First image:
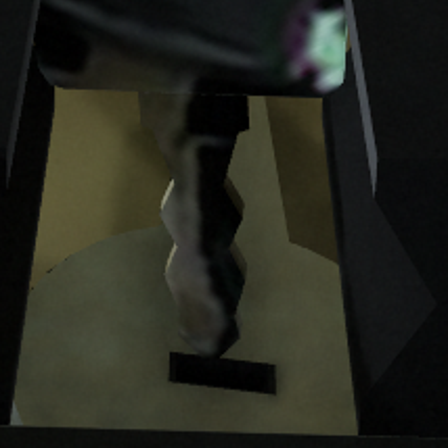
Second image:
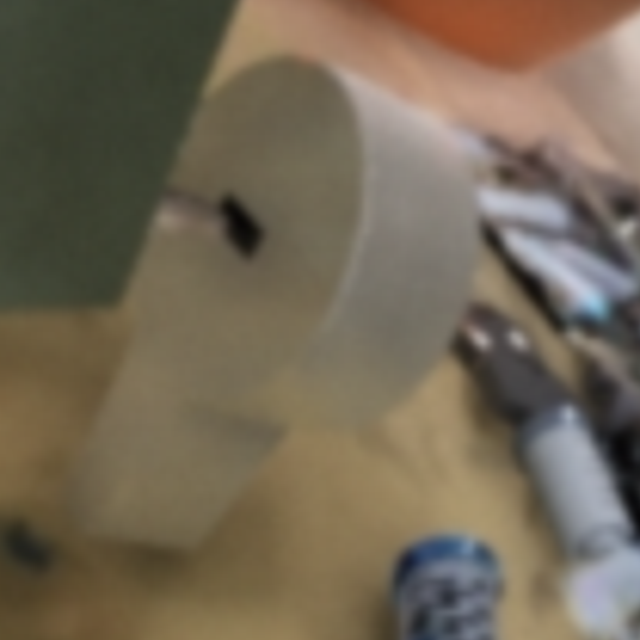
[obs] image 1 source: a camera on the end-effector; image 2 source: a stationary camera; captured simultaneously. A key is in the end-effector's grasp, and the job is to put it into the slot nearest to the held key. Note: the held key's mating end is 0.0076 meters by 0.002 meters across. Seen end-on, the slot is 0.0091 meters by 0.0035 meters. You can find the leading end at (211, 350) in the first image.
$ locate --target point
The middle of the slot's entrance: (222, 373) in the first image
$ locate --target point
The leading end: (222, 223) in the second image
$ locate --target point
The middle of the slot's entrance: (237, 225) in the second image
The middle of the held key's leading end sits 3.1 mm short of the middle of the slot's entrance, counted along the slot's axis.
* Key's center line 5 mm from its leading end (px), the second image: (192, 215)
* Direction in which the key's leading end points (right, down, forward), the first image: [0.07, 0.78, 0.62]
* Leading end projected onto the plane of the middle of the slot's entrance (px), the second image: (243, 231)
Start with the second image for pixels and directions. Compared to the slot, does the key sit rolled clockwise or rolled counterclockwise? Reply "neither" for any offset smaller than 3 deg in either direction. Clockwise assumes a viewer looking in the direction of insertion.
Clockwise
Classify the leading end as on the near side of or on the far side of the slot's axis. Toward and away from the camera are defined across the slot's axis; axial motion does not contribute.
Near side
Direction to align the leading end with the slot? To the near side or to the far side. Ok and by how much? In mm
Far side, 1.5 mm
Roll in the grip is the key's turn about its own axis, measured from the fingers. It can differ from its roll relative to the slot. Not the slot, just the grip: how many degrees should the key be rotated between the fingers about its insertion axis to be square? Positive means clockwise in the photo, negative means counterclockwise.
-6°
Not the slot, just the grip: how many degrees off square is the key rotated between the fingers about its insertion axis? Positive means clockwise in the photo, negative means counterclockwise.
6°
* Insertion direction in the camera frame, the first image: [-0.12, 0.79, 0.60]
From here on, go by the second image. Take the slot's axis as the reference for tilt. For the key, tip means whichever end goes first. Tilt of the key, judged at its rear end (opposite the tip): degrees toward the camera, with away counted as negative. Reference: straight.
11°
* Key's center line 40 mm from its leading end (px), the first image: (190, 32)
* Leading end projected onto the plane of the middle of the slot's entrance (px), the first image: (206, 372)
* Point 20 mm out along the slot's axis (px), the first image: (254, 224)
